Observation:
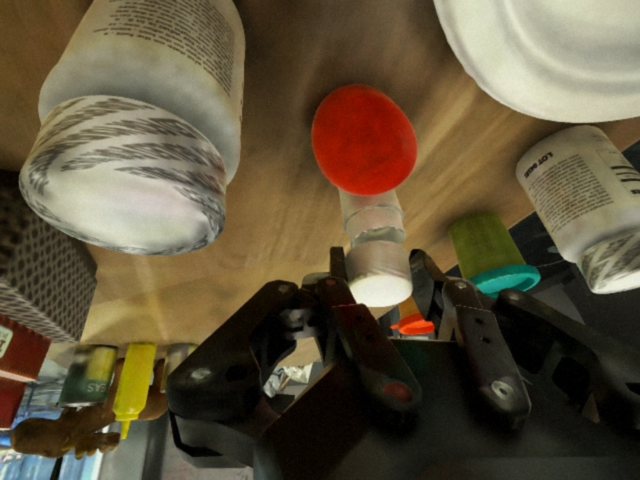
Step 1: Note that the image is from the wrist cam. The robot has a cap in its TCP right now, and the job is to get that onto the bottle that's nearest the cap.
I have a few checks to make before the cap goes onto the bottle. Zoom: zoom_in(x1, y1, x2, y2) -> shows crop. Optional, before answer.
zoom_in(320, 190, 450, 320)
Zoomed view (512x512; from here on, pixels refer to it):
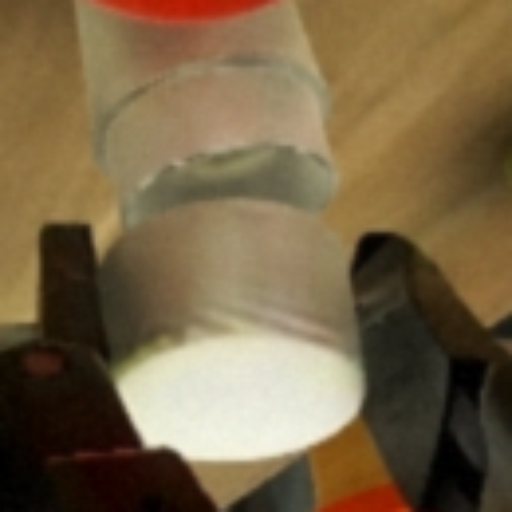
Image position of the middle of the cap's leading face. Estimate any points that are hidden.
[220, 274]
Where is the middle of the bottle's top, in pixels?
[227, 205]
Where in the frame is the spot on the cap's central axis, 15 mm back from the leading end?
[231, 372]
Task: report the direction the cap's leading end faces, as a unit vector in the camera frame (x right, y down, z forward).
[0.02, -0.78, 0.62]
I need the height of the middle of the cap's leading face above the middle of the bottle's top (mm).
8
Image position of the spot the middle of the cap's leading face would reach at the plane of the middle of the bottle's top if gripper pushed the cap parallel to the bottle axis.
[208, 219]
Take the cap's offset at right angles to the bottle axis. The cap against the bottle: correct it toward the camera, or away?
toward the camera
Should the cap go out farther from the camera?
No
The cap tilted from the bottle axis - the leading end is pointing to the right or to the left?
Right
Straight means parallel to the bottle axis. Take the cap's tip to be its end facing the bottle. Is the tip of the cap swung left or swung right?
It's swung right.
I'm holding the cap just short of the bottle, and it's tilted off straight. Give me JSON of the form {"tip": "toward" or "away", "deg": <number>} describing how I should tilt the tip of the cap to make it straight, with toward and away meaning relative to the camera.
{"tip": "toward", "deg": 8.6}
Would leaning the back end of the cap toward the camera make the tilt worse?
Yes
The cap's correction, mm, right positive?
3 mm
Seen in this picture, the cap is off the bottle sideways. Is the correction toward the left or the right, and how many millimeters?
Toward the right, 3 mm
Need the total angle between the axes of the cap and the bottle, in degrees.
9.7
